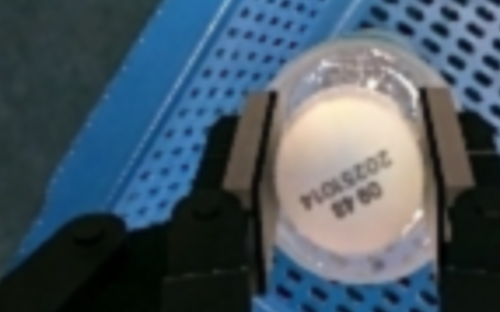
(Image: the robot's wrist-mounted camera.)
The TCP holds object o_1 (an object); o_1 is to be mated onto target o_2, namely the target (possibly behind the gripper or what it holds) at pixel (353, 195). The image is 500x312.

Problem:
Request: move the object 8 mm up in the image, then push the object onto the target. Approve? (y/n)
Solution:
No. That move goes the wrong way. Shift the object 8 mm down in the image. Then push it straight on.
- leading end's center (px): (350, 160)
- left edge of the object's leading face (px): (277, 159)
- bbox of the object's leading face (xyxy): [277, 85, 423, 237]
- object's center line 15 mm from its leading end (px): (348, 175)
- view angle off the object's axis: 10.2 deg
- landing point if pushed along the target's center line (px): (350, 156)
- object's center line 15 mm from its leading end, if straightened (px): (347, 175)
